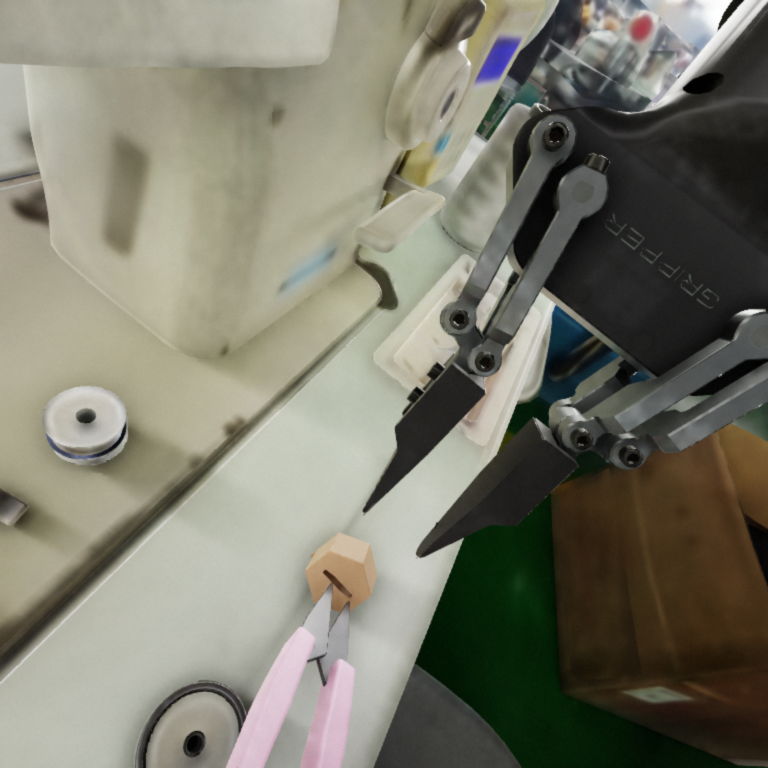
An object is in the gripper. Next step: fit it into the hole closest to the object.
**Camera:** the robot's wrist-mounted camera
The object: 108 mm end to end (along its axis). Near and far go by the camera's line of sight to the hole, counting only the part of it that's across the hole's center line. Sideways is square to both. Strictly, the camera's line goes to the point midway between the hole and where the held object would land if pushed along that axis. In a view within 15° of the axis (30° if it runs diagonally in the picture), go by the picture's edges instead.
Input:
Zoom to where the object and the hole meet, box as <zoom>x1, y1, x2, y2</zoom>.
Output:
<zoom>260, 550, 430, 720</zoom>
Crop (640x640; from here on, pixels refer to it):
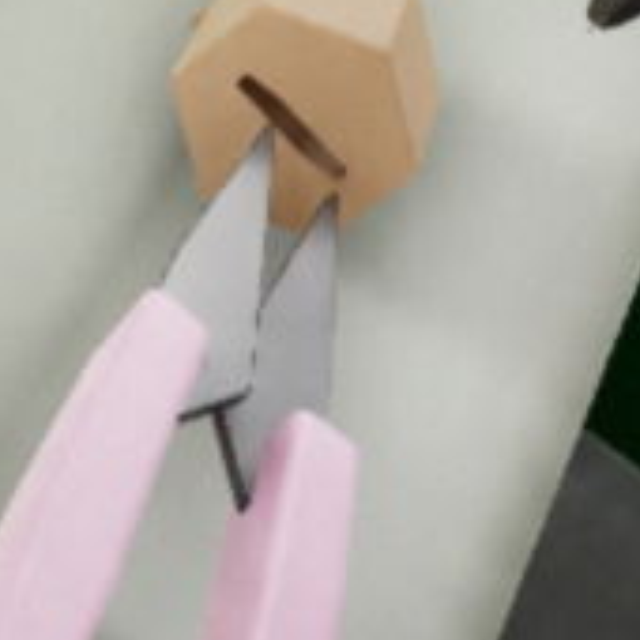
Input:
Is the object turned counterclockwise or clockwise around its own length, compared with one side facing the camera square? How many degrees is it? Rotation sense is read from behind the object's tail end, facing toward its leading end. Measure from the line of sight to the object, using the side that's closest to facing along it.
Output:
Clockwise, 30°
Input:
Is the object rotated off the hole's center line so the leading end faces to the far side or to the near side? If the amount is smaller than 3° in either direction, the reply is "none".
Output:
Far side
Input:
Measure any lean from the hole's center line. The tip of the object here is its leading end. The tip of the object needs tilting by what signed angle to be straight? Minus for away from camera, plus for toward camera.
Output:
+6°
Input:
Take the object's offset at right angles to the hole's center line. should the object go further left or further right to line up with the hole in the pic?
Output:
further left
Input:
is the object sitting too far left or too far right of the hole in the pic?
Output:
too far right
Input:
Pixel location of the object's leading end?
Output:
(301, 161)
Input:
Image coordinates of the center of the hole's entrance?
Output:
(291, 127)
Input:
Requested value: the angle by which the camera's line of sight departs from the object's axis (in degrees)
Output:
32°
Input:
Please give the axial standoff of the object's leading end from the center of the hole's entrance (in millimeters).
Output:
3.2 mm
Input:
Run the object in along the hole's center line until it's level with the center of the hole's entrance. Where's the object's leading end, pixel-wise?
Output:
(309, 141)
